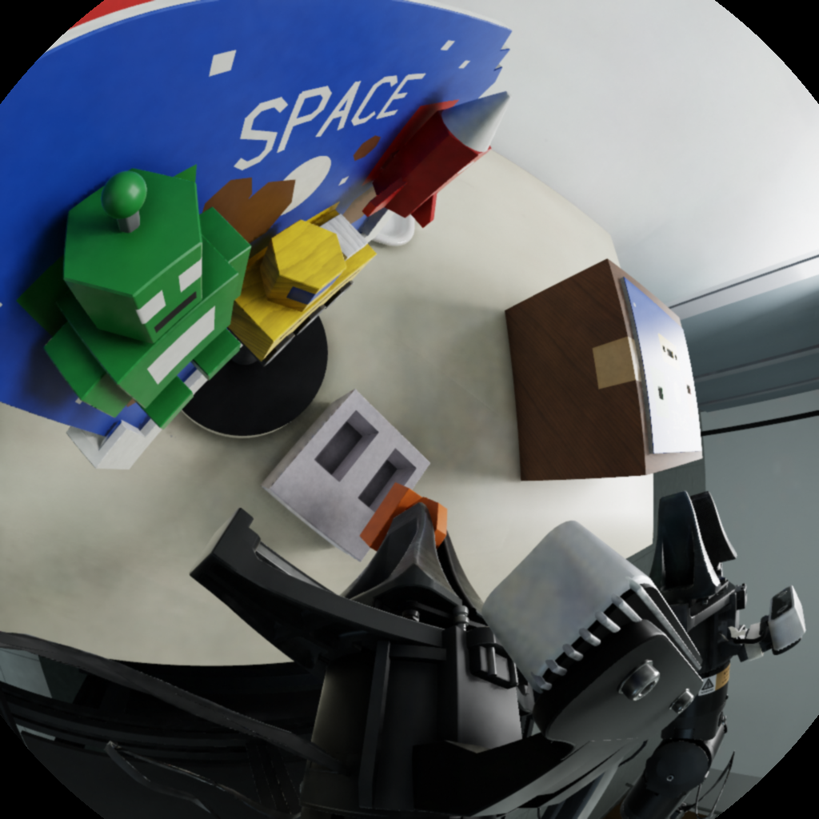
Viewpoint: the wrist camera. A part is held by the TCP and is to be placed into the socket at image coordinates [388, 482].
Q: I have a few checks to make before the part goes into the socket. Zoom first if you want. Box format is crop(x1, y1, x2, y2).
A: crop(250, 420, 450, 620)
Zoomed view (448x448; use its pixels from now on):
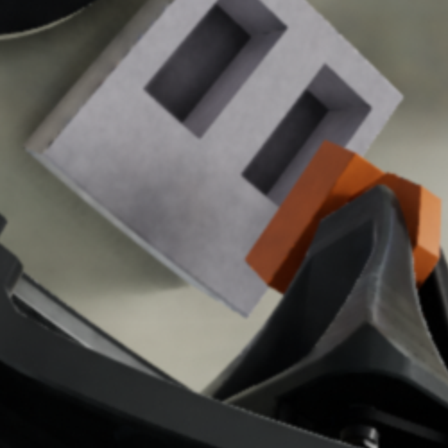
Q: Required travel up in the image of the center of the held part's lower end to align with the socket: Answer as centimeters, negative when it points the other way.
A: 2.2
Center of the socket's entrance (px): [309, 140]
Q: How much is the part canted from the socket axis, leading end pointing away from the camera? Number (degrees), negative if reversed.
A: 4.8
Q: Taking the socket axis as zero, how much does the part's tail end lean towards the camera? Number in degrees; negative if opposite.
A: 4.8
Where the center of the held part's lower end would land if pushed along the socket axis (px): [277, 208]
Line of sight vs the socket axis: 26.3°
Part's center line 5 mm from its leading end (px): [316, 220]
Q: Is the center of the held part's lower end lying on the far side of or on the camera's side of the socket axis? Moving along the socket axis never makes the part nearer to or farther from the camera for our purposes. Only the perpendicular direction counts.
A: Camera's side
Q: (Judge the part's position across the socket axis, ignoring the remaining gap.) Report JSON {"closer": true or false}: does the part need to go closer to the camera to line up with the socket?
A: {"closer": false}
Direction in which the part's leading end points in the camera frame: [-0.40, 0.03, 0.92]
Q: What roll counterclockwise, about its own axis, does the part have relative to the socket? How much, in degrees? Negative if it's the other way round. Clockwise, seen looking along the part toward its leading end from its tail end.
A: 6.7
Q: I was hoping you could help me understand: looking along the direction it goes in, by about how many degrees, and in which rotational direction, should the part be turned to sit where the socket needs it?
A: 6.7° clockwise
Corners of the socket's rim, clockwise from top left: [324, 62], [372, 108], [293, 219], [240, 174]
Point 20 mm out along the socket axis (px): [340, 141]
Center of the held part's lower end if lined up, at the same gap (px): [343, 141]
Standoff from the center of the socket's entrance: 2.1 cm
